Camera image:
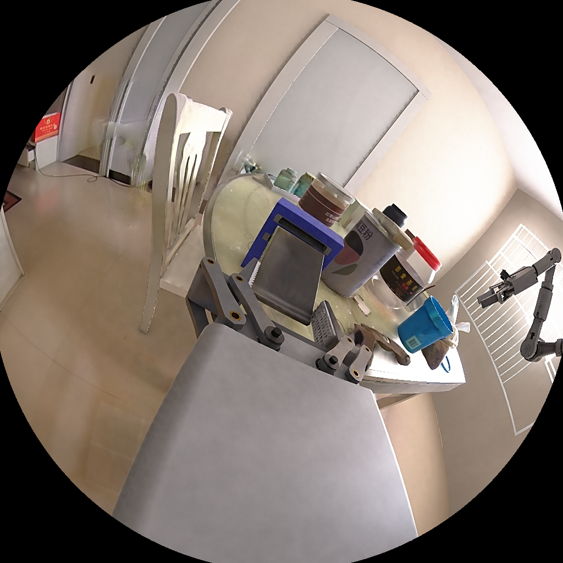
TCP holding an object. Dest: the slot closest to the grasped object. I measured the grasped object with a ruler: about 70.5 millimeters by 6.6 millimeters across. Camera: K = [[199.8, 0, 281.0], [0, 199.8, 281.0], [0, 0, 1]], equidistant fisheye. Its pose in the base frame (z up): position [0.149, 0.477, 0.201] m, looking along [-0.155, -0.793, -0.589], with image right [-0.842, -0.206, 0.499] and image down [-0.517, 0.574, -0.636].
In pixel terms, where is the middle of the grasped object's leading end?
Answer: (300, 241)

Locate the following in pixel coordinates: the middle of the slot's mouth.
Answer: (303, 234)

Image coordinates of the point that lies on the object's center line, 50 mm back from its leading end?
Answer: (291, 268)

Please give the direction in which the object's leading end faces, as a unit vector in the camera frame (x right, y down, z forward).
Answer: [0.27, -0.73, 0.63]

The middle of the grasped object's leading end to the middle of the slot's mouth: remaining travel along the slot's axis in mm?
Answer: Hard to tell from this far: about 0 to 24 mm. A closer look would help.

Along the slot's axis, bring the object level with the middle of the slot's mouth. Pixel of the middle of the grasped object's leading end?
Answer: (302, 236)

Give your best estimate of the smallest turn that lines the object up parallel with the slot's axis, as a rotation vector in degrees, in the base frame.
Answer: [13, 0, -3]

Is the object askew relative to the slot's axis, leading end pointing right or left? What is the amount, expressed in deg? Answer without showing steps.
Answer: right, 1.3°

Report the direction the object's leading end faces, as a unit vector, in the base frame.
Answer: [0.05, -0.97, 0.23]

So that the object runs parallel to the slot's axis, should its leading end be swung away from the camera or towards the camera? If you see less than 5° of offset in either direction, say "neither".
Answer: away

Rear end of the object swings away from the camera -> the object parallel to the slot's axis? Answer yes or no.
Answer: no

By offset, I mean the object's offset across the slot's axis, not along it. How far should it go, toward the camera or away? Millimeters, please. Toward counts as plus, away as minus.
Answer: +2 mm

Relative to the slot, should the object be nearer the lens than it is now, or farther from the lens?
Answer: Nearer

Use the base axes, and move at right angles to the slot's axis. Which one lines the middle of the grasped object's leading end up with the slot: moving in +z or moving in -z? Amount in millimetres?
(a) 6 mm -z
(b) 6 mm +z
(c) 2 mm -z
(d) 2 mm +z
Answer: d
